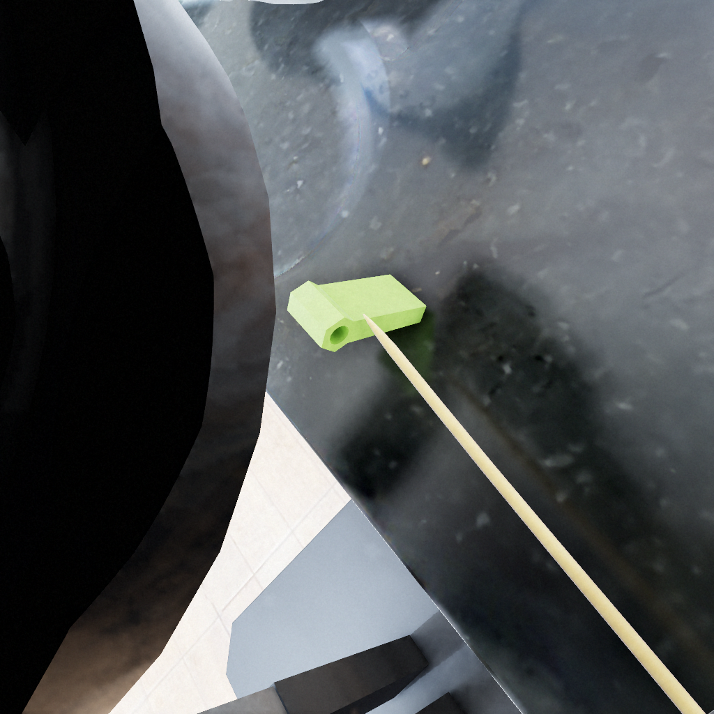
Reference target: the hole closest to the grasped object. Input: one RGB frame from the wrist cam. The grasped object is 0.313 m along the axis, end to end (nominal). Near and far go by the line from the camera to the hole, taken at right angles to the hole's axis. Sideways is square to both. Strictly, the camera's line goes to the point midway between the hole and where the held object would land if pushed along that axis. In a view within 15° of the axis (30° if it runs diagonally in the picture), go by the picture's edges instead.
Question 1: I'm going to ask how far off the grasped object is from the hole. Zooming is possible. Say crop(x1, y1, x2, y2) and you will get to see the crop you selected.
crop(280, 200, 430, 350)
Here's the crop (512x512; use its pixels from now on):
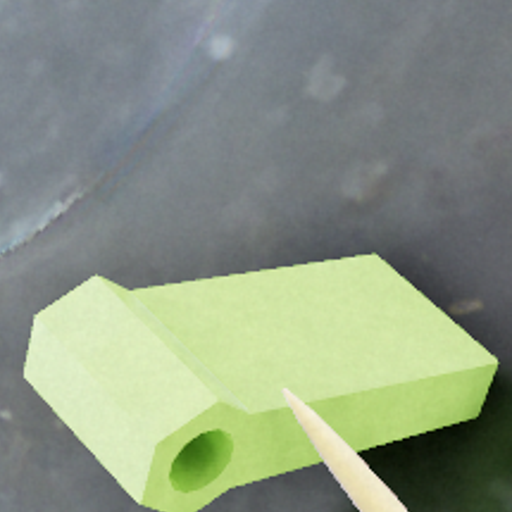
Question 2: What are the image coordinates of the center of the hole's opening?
[201, 461]
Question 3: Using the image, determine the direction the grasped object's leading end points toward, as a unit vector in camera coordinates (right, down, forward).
[-0.49, -0.64, 0.58]
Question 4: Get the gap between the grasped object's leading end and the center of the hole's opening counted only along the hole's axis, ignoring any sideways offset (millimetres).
6 mm
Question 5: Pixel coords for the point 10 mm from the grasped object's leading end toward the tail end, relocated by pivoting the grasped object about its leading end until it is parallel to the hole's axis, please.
[335, 440]
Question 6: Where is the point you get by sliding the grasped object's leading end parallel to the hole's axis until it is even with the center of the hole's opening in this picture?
[252, 359]
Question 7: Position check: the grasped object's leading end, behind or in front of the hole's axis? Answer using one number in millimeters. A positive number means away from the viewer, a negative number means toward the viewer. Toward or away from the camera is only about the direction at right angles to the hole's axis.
-8
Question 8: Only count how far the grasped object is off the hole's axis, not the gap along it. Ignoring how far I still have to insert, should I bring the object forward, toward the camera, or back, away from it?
I should bring it back.
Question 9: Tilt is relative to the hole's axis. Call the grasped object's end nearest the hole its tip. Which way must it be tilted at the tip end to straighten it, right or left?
left
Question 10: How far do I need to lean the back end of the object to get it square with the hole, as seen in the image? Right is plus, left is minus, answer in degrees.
5°
